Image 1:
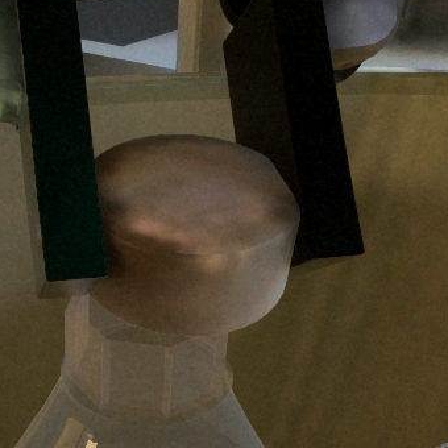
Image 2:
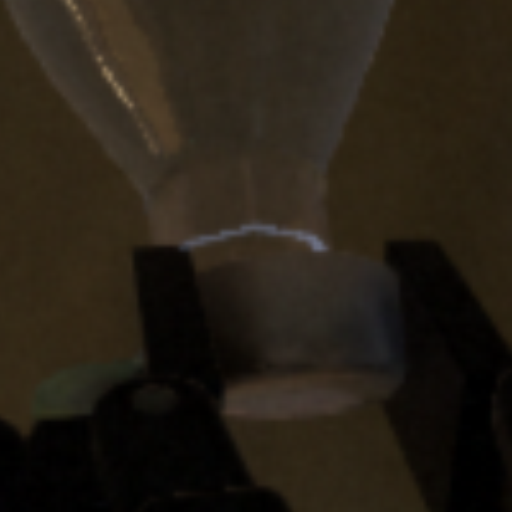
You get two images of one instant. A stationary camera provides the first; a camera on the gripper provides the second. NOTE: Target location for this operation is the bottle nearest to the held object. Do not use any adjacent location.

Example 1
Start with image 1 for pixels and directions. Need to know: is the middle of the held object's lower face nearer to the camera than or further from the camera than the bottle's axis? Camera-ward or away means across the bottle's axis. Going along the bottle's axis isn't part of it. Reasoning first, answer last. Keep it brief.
Image 1: leading end at (179, 269), bottle at (148, 304)
Image 2: leading end at (288, 285), bottle at (245, 271)
Let g be the gap along the axis, d the offset away from image 1's camera, and s the offset to the right in image 1
s ≈ 3.9 mm
In image 1 it looks 5.0 mm out along the axis: 0.85 g + 0.52 d - 0.01 s = 5.0
In image 2 it looks 2.4 mm out along the axis: 0.88 g - 0.43 d + 0.2 s = 2.4
Solving: g = 3.7 mm, d = 3.7 mm
Final answer: Further
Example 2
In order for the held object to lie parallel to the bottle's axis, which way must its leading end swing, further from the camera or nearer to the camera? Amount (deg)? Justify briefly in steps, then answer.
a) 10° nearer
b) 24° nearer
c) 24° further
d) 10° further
If it were straight, the held object would be seen about 61° from end-on
It's seen about 51° from end-on
Its back end leans 61 - 51 = 10° nearer to the camera, so its leading end points further from the camera
Final answer: a
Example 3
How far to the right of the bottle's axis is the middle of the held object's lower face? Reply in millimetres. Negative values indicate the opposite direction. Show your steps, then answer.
Leading end at (179, 269), bottle at (148, 304)
Gap along the axis ≈ 3.6 mm
Pushed straight on, it lands at (178, 292)
Its miss has a component of 28.6 px to the right
Scale that way ≈ 7.32 px/mm
Offset = 28.6 / 7.32 = 3.9 mm
Final answer: 3.9
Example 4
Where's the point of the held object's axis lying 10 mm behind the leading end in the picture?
(185, 210)
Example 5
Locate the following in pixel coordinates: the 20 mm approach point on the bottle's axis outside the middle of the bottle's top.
(154, 167)
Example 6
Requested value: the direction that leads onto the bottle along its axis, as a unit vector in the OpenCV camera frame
[0.00, 0.89, 0.45]
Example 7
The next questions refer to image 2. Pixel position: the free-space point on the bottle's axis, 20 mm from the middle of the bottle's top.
(262, 416)
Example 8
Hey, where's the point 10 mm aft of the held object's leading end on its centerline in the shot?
(294, 363)
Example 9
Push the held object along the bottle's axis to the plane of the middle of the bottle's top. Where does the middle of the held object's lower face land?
(284, 260)
